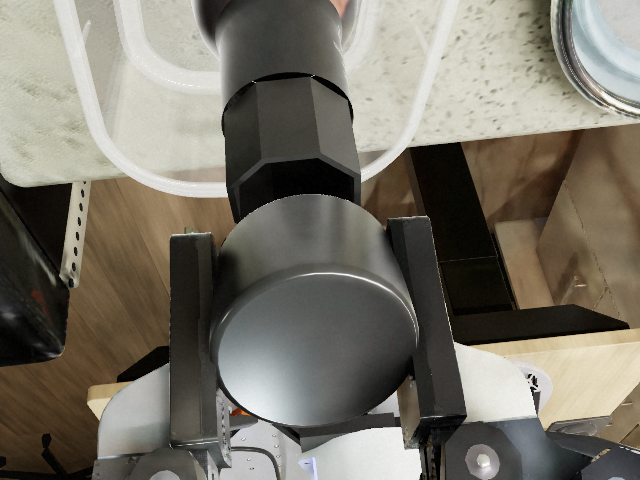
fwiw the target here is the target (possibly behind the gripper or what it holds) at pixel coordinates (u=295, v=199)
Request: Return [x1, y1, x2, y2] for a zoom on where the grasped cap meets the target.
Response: [120, 110, 480, 470]
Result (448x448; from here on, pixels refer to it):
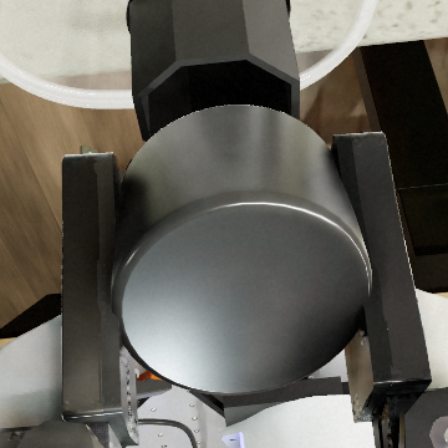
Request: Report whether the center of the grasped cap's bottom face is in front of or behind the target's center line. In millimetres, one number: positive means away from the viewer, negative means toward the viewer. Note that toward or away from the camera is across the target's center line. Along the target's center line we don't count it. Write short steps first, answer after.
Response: Leading end at (231, 202), target at (218, 111)
Gap along the axis ≈ 17.9 mm
Pushed straight on, it lands at (221, 111)
Its miss has a component of 0.2 px away from the viewer
Scale that way ≈ 3.74 px/mm
Offset = 0.2 / 3.74 = 0.1 mm
So: +0.1
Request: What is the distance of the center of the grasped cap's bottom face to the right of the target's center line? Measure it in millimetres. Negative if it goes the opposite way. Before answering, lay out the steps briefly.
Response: Leading end at (231, 202), target at (218, 111)
Gap along the axis ≈ 17.9 mm
Pushed straight on, it lands at (221, 111)
Its miss has a component of 2.6 px to the right
Scale that way ≈ 6.03 px/mm
Offset = 2.6 / 6.03 = 0.4 mm
So: +0.4
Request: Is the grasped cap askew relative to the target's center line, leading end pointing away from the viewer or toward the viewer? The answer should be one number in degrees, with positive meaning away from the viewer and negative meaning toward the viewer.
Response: +25
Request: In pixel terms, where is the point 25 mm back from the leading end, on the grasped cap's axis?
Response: (244, 309)
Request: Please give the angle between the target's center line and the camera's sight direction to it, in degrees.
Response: 52°
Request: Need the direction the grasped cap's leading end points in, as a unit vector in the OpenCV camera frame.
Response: [-0.09, -0.51, 0.86]
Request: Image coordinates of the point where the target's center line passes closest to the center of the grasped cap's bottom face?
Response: (228, 202)
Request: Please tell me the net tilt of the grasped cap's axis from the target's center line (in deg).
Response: 25°
